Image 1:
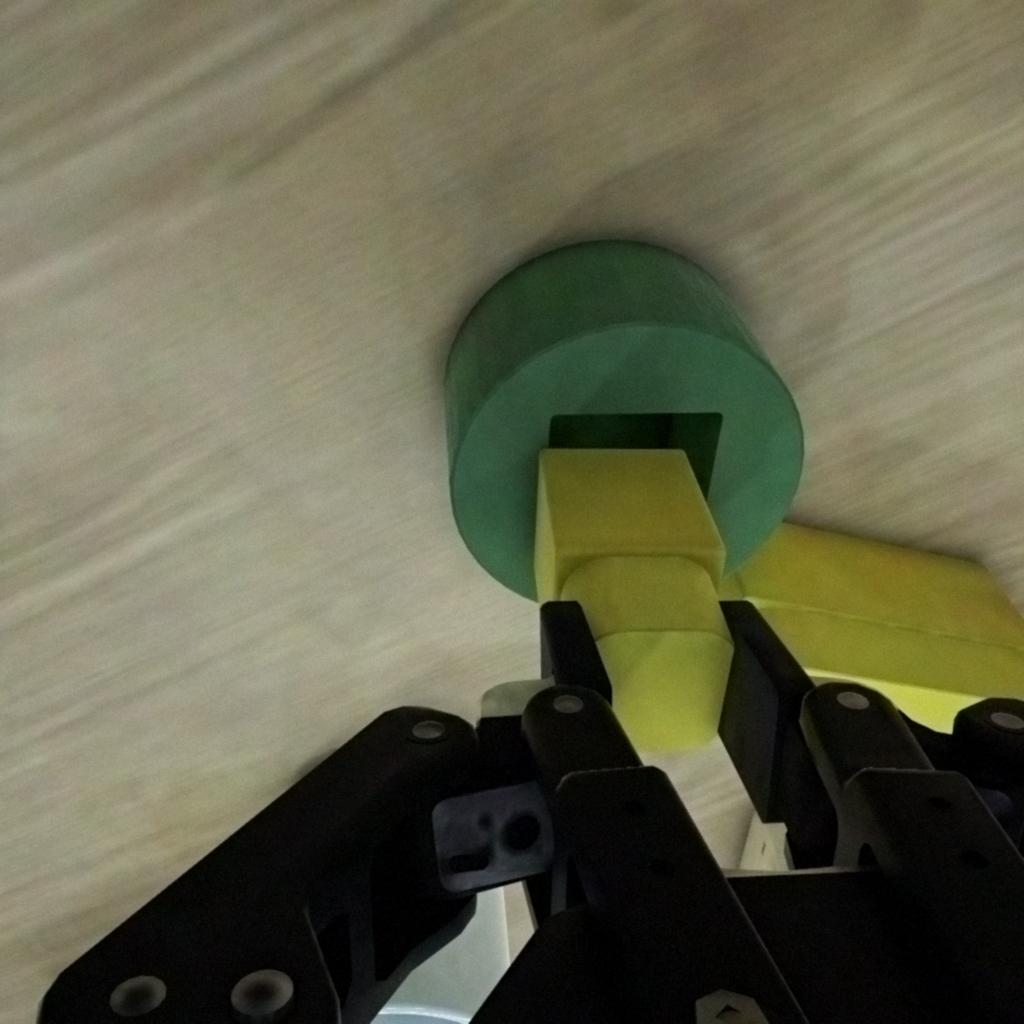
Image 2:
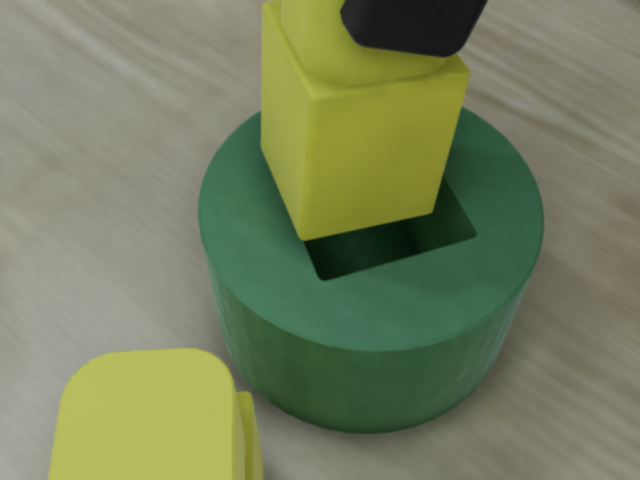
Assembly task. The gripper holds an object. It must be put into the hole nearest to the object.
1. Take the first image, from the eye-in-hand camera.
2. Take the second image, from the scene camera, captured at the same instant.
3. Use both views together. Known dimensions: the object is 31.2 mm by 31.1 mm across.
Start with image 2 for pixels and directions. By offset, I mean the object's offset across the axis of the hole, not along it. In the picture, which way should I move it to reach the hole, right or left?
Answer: right
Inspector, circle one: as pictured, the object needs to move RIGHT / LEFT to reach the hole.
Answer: Right
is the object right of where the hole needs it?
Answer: no
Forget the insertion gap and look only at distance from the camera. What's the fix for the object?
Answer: Move it toward the camera.
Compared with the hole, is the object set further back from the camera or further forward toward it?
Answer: Further back
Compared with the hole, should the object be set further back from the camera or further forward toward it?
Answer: Further forward
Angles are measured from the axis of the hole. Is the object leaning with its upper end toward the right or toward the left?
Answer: Its upper end is leaning toward the right.
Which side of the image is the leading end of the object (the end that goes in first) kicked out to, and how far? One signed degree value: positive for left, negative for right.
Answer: 4°
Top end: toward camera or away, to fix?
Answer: toward
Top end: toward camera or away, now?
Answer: away
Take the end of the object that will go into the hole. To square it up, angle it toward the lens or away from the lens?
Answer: Away from the lens
